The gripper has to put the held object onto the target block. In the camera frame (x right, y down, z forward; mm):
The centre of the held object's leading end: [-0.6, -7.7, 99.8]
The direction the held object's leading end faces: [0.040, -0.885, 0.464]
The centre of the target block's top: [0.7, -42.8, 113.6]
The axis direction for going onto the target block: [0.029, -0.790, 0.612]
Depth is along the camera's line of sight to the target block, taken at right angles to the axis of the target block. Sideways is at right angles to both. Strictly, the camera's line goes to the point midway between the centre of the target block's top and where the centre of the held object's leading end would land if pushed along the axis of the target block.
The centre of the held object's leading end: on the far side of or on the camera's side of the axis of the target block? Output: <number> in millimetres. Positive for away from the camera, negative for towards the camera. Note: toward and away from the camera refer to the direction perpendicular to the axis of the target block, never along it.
11
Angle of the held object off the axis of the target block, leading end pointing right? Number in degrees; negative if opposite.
0
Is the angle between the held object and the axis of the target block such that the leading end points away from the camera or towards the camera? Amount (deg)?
10° towards
